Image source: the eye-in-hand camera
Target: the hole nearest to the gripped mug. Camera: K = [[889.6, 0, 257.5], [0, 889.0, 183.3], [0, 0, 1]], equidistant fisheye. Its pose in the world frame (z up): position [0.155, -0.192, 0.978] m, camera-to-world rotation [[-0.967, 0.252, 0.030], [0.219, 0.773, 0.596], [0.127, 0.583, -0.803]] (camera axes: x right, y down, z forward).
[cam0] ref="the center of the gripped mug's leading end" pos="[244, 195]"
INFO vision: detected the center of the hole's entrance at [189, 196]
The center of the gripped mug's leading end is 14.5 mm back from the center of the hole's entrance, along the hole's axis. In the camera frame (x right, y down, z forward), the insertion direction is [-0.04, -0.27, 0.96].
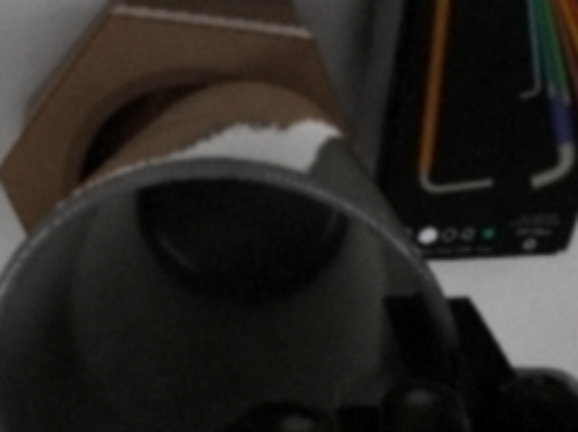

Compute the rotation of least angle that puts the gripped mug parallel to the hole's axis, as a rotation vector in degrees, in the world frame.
[-1, -3, -1]

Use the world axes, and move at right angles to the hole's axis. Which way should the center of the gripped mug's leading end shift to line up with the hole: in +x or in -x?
+x

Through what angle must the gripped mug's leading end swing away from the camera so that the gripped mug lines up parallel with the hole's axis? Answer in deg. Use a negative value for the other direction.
0

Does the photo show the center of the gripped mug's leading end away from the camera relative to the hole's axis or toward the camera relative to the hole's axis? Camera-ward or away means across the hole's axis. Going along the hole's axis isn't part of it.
toward

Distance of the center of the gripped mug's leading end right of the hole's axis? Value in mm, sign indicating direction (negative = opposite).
17.1

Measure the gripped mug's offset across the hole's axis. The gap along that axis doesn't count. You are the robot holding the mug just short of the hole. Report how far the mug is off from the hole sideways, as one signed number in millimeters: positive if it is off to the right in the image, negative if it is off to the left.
+17.1 mm

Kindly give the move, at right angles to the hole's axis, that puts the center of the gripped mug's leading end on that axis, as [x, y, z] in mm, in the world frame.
[17.9, 0.1, 0.0]

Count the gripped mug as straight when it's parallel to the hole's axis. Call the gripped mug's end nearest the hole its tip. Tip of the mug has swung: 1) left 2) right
2

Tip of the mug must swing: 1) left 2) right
1
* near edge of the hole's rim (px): [191, 84]
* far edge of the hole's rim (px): [188, 301]
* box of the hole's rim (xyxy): [77, 84, 302, 300]
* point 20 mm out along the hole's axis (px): [187, 215]
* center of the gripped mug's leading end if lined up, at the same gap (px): [188, 210]
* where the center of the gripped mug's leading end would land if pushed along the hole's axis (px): [243, 182]
